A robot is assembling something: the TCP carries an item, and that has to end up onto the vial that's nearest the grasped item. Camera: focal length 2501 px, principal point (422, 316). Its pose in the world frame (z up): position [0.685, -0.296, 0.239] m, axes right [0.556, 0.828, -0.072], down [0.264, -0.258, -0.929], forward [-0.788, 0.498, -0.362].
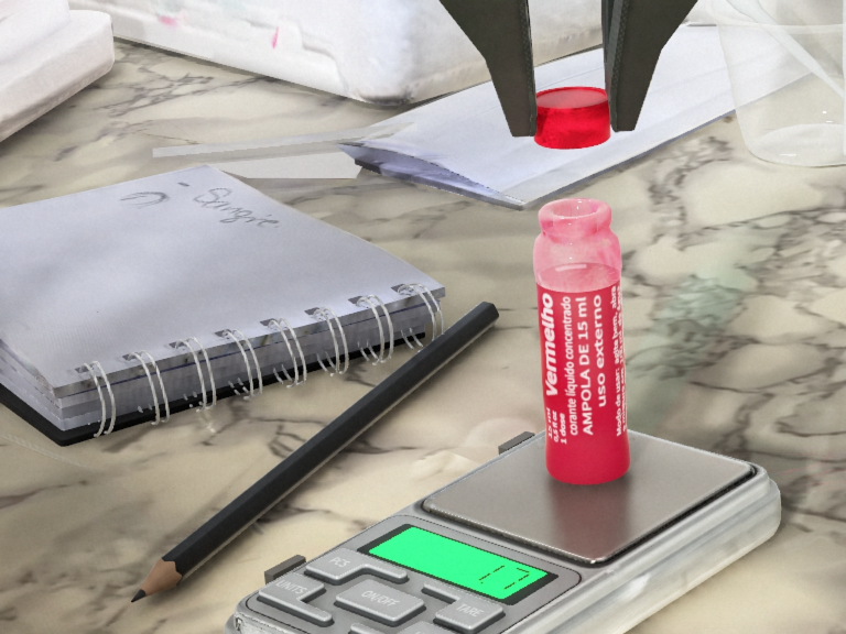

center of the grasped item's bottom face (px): (572, 138)
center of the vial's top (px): (574, 208)
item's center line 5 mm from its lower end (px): (571, 115)
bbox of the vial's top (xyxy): [538, 196, 611, 220]
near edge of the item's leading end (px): (573, 149)
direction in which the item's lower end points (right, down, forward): [0.07, 0.94, 0.34]
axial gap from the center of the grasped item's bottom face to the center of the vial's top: 17.1 mm
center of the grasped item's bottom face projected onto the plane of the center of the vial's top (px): (576, 216)
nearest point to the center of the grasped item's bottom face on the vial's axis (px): (570, 131)
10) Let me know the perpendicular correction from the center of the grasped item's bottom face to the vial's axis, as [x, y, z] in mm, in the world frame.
[-4.2, 2.7, 0.0]
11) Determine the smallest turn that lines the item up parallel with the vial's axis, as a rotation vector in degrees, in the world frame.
[1, 1, 0]
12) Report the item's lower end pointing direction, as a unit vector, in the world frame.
[0.02, -0.01, -1.00]
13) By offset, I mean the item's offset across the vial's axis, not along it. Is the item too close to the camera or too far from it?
Too close
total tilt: 1°
